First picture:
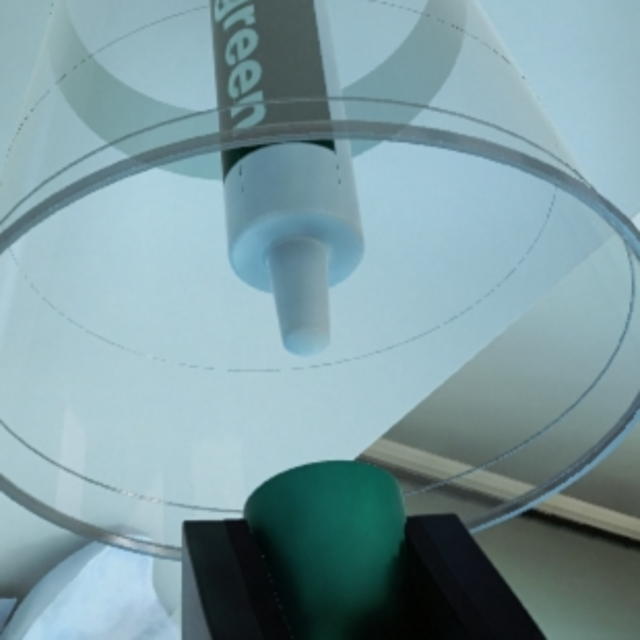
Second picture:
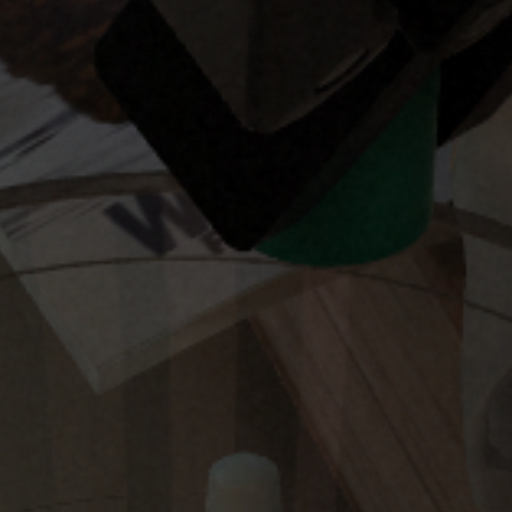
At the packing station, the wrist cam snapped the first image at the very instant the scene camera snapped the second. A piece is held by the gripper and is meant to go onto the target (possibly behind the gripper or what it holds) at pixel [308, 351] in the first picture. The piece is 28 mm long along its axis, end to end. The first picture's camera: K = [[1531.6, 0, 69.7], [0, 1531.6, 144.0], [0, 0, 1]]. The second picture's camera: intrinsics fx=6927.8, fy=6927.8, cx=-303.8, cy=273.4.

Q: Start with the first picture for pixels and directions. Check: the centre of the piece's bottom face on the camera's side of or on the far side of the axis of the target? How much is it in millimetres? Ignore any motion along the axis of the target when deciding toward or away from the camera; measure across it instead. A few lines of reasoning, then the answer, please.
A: The first picture: leading end at (320, 498), target at (308, 351)
The second picture: leading end at (330, 220), target at (244, 457)
Let g be the gap along the axis, d the offset away from the first picture's camera, and s the offset to the right in the first picture
s ≈ -0.7 mm
In the first picture it looks 15.9 mm out along the axis: 0.81 g + 0.59 d = 15.9
In the second picture it looks 7.1 mm across the axis (right is positive): -0.84 d - 0.55 s = 7.1
Solving: g = 25.5 mm, d = -8.0 mm
=> 8.0 mm to the camera's side

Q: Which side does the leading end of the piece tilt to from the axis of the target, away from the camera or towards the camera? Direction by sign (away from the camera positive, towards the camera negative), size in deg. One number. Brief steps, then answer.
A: Leading end at (320, 498)
10 mm back along its center line: (330, 583)
If it were straight, that would be at (330, 582)
The difference has a component of 1.4 px away from the camera
At about 4.71 px/mm, that's 1.4 / 4.71 = 0.3 mm
Its tail end leans asin(0.3 / 10) = 2° that way, so its leading end points towards the camera
=> -2

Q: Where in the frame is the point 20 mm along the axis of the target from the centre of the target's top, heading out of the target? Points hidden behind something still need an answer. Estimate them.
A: (326, 492)

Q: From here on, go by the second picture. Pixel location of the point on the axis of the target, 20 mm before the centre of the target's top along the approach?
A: (244, 255)

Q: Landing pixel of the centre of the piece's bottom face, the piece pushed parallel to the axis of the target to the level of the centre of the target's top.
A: (327, 481)

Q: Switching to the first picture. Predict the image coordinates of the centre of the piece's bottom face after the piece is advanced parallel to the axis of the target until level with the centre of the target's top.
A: (297, 312)
